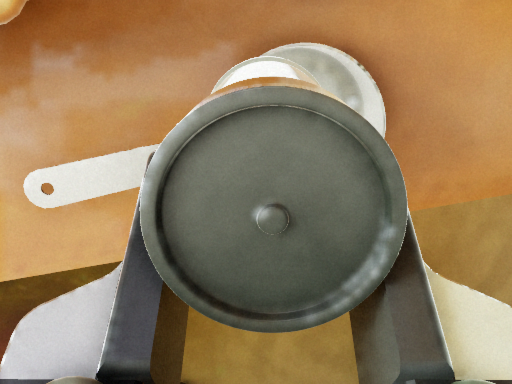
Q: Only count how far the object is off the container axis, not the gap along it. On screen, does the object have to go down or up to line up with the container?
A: Down

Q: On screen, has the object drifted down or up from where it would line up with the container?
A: Up

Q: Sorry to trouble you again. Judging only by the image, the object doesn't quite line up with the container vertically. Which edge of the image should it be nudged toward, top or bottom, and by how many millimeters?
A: Bottom, 7 mm

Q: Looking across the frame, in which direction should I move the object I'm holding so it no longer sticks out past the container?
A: To the right.

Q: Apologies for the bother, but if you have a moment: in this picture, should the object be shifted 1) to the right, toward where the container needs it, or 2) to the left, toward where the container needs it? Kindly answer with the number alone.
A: 1

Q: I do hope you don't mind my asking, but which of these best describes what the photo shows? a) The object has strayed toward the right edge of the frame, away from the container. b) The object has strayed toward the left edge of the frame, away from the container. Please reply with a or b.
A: b
